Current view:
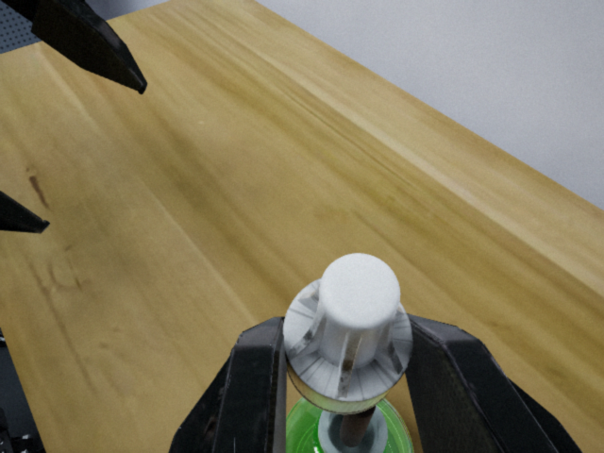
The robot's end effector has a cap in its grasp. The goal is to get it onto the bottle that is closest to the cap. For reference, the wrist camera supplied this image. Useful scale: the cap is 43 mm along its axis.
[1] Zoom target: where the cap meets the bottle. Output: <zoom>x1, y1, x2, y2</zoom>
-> <zoom>240, 210, 460, 430</zoom>
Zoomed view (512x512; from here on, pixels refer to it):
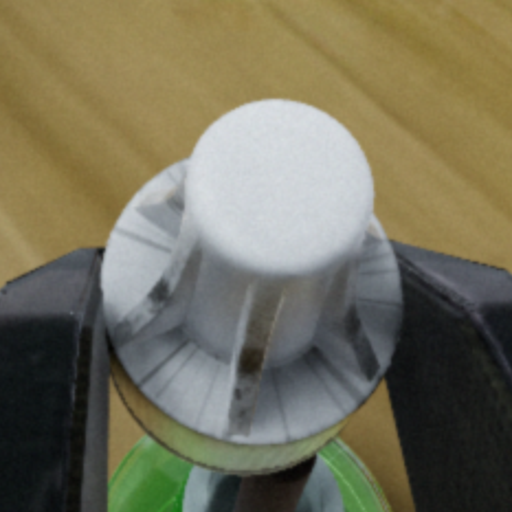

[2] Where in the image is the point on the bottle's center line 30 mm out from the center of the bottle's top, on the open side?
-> (323, 331)

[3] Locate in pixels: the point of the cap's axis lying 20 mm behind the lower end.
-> (253, 274)

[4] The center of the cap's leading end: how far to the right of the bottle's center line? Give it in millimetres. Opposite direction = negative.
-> -7.6

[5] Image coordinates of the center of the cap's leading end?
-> (237, 330)

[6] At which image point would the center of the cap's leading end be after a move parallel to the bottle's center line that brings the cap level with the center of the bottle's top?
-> (233, 355)

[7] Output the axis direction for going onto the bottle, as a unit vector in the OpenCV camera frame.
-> [0.00, 0.64, 0.77]

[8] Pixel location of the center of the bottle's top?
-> (284, 446)

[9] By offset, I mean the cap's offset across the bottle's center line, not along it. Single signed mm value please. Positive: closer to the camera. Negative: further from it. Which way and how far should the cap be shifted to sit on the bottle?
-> 8.0

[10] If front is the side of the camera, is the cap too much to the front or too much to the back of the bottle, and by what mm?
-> Too much to the back, 8.0 mm.

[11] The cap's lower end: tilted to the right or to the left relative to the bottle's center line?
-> Left

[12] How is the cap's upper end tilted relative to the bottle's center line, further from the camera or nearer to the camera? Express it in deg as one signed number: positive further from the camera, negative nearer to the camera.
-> -9

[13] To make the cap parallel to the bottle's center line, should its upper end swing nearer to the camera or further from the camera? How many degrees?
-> 9° further

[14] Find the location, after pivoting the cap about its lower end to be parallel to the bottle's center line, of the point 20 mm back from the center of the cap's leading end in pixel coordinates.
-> (253, 240)

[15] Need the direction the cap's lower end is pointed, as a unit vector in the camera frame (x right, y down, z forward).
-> [0.01, 0.50, 0.86]
